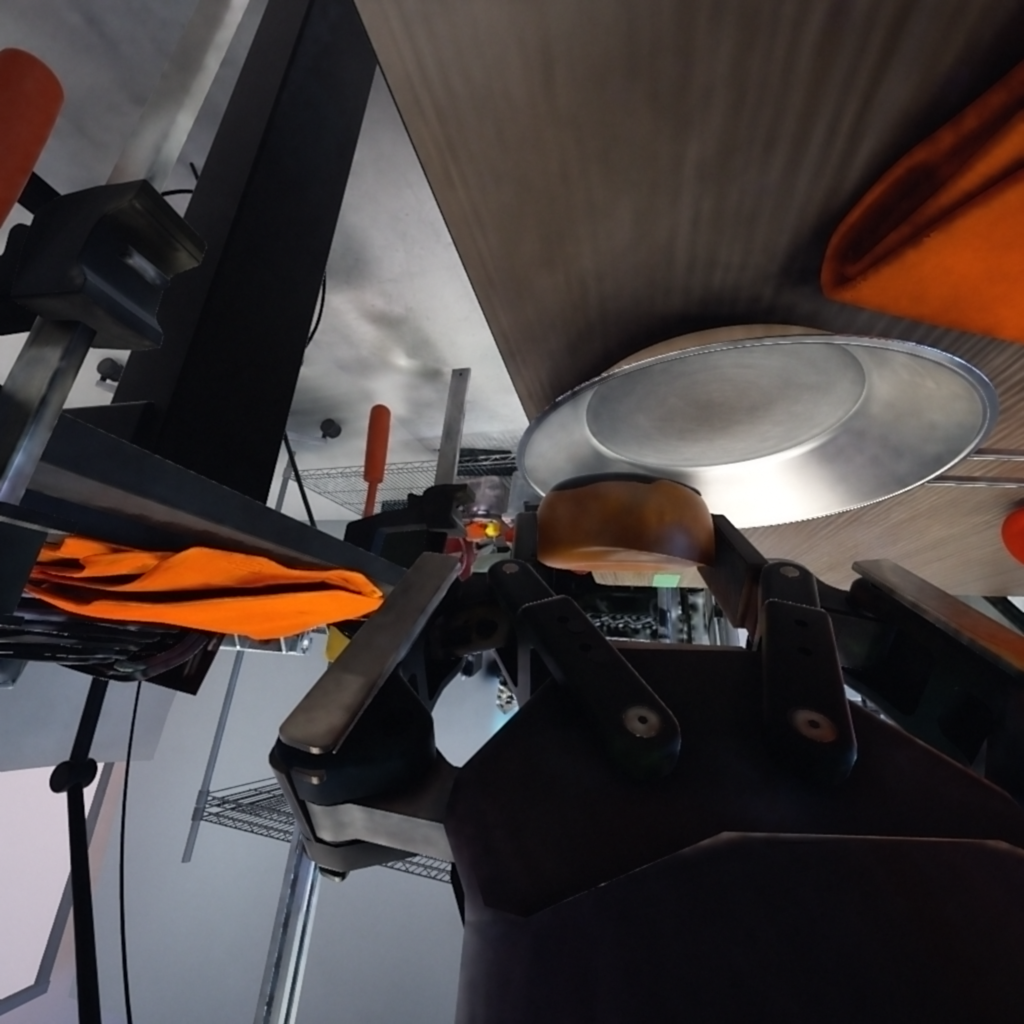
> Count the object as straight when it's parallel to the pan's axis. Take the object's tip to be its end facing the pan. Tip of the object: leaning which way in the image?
Right

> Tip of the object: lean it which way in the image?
Left

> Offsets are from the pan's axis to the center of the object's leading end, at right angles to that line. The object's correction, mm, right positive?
30.7 mm

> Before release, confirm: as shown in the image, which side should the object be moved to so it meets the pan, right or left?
Right

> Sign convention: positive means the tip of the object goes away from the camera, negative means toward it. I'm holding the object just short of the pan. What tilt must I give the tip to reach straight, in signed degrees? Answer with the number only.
7.4
